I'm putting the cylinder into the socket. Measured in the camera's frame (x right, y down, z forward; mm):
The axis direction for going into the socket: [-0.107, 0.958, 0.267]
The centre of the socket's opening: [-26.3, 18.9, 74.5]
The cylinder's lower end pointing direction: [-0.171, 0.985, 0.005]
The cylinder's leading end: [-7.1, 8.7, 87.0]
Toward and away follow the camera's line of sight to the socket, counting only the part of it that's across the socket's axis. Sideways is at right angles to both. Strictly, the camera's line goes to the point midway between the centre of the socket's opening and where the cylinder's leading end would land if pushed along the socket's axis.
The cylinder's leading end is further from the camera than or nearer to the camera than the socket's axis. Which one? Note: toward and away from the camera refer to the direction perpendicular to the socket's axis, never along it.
further

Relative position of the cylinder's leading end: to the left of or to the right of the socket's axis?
right

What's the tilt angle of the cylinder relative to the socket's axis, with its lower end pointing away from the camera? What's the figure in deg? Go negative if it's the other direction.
-14

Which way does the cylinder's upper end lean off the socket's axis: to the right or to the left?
right
